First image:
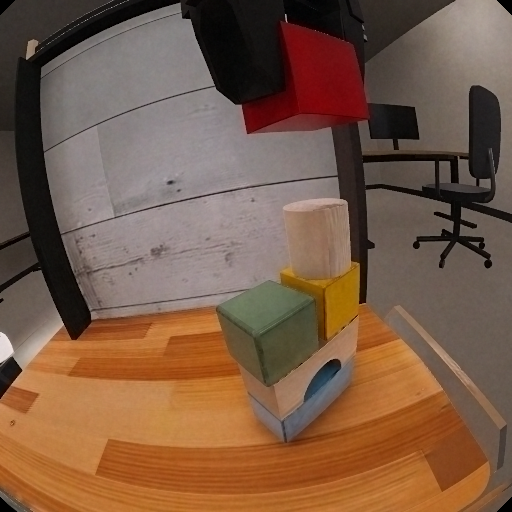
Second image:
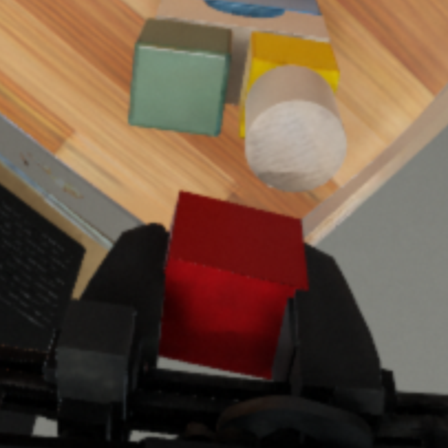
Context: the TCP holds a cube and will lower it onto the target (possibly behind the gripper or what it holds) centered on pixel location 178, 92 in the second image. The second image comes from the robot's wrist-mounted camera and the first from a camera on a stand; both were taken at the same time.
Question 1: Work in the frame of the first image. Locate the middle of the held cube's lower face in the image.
(308, 124)

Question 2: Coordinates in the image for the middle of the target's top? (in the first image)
(263, 301)

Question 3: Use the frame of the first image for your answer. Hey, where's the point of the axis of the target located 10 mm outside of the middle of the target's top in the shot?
(259, 278)

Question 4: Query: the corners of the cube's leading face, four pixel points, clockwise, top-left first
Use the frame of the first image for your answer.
(246, 134), (300, 113), (370, 119), (312, 131)

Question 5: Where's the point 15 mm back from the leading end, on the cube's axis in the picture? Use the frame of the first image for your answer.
(300, 82)

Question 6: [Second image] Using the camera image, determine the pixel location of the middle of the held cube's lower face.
(226, 251)

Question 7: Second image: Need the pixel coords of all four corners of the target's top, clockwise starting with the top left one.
(134, 43), (231, 55), (219, 139), (127, 127)

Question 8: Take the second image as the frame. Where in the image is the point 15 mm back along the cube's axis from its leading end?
(224, 286)

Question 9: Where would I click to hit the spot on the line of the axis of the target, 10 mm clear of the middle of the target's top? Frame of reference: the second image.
(175, 104)

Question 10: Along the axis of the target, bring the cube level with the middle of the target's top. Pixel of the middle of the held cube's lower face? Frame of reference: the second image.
(229, 144)

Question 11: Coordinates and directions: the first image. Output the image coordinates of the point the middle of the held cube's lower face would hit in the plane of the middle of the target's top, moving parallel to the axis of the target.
(325, 292)

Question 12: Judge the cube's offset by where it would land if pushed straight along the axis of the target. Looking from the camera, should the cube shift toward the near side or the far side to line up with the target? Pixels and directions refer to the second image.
Near side

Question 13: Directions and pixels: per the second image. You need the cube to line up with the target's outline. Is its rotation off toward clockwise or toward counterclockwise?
It's off toward clockwise.

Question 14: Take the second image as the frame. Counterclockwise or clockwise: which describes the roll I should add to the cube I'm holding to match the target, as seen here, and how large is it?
Counterclockwise, 7°.

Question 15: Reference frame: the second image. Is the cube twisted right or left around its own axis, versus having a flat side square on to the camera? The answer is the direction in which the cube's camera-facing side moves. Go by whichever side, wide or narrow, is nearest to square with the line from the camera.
Right

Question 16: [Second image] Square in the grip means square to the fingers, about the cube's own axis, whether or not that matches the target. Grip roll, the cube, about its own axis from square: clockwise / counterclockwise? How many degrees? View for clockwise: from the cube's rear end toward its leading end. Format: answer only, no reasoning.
7 deg clockwise
